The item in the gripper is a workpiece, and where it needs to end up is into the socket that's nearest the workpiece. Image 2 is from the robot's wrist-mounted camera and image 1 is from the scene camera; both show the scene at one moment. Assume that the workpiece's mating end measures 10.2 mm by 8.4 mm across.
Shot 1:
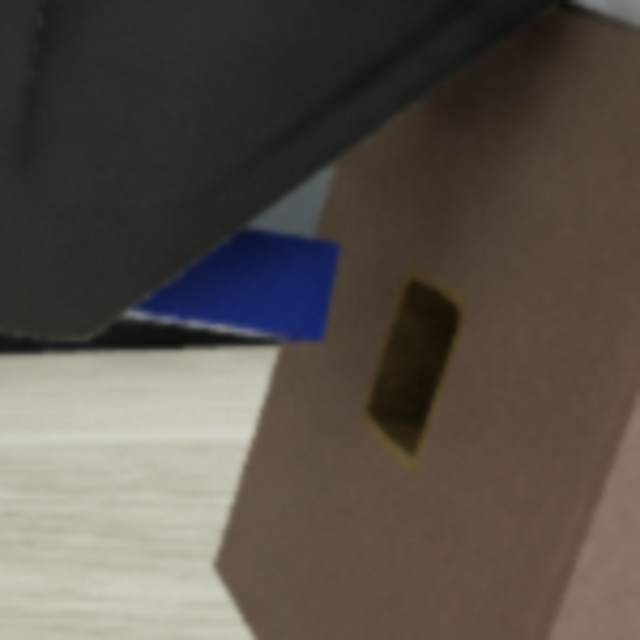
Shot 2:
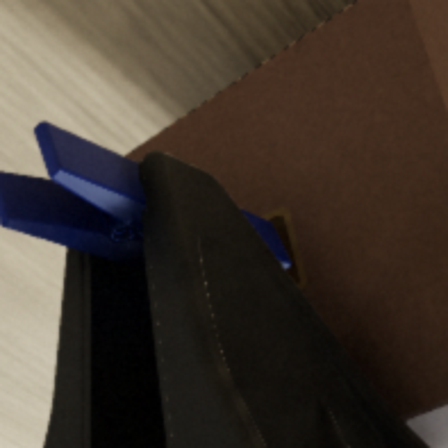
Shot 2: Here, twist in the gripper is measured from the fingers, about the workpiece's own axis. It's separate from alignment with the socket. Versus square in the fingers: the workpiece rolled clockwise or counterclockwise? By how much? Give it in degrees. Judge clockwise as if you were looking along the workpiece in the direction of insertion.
Counterclockwise, 18 deg
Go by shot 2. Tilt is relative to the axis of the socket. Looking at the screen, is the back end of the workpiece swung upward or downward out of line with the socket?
upward
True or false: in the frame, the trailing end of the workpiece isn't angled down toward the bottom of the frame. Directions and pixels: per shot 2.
True
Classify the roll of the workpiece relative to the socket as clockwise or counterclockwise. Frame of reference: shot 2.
Counterclockwise
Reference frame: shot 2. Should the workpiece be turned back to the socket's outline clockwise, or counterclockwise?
clockwise
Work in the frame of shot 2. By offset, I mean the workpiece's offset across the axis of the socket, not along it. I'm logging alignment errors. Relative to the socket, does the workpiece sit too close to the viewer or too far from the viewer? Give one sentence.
It sits too close to the viewer.
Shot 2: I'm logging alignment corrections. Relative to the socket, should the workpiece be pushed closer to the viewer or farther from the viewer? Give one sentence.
It should be pushed farther from the viewer.
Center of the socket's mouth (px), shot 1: (412, 364)
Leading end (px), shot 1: (320, 294)
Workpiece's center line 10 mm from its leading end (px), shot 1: (197, 275)
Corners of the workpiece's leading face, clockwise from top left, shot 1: (316, 248), (343, 242), (324, 341), (299, 343)
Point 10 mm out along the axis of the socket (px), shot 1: (289, 339)
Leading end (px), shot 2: (260, 262)
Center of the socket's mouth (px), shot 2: (257, 267)
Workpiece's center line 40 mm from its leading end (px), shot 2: (51, 184)
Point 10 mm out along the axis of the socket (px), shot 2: (212, 257)
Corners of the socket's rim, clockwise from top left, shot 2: (216, 248), (282, 212), (301, 287), (232, 321)
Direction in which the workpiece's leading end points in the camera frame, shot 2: [0.66, 0.30, 0.69]
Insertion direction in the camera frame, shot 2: [0.70, 0.21, 0.68]
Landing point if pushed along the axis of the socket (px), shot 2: (291, 269)
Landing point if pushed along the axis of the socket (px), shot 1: (402, 311)
